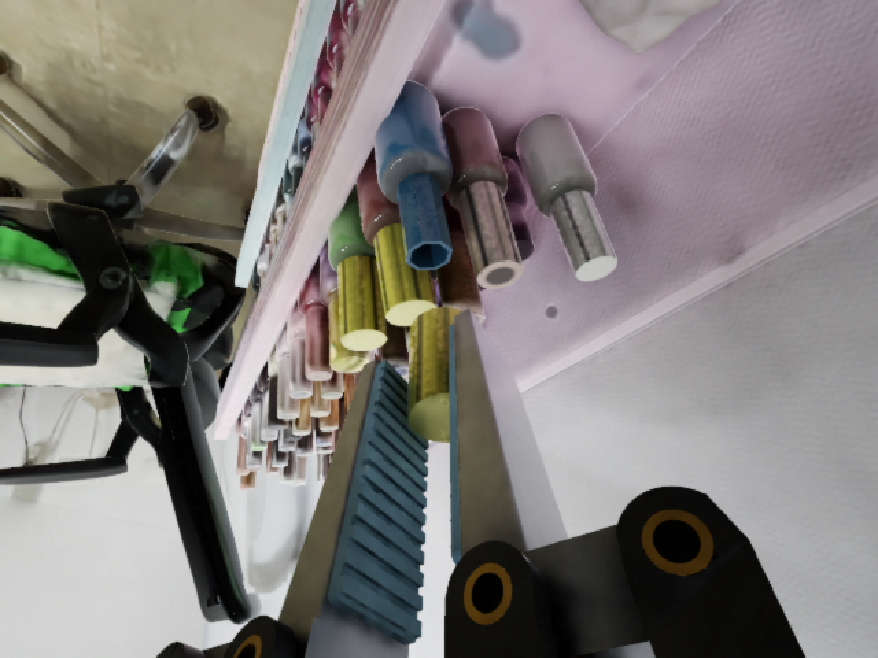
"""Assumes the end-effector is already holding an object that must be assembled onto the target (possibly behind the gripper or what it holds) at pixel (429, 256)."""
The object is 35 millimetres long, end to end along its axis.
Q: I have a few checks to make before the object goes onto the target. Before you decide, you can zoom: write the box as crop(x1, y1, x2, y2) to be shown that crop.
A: crop(280, 200, 620, 540)
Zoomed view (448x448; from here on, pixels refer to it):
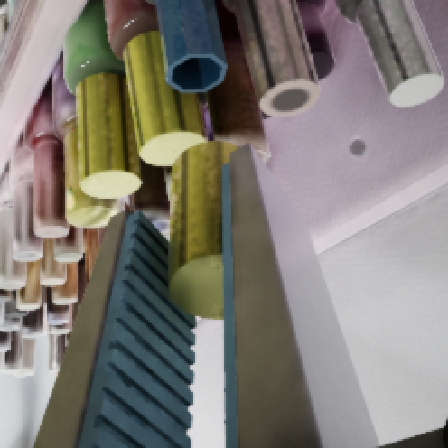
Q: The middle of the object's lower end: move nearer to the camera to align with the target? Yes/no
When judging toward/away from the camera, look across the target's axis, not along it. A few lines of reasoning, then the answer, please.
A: Leading end at (214, 174), target at (196, 74)
Gap along the axis ≈ 25.9 mm
Pushed straight on, it lands at (199, 89)
Its miss has a component of 16.0 px further from the camera
Scale that way ≈ 2.36 px/mm
Offset = 16.0 / 2.36 = 6.8 mm
=> Yes
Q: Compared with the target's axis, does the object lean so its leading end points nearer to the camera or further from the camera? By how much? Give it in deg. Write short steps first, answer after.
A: If it were straight, the object would be seen about 62° from end-on
It's seen about 40° from end-on
Its tail end leans 62 - 40 = 22° nearer to the camera, so its leading end points further from the camera
=> Further, 22°
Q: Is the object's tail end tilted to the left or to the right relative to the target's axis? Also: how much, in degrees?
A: Left, 4°
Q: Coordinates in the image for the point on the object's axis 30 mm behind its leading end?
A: (219, 269)
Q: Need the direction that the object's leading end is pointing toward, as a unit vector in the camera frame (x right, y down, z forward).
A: [-0.03, -0.63, 0.77]
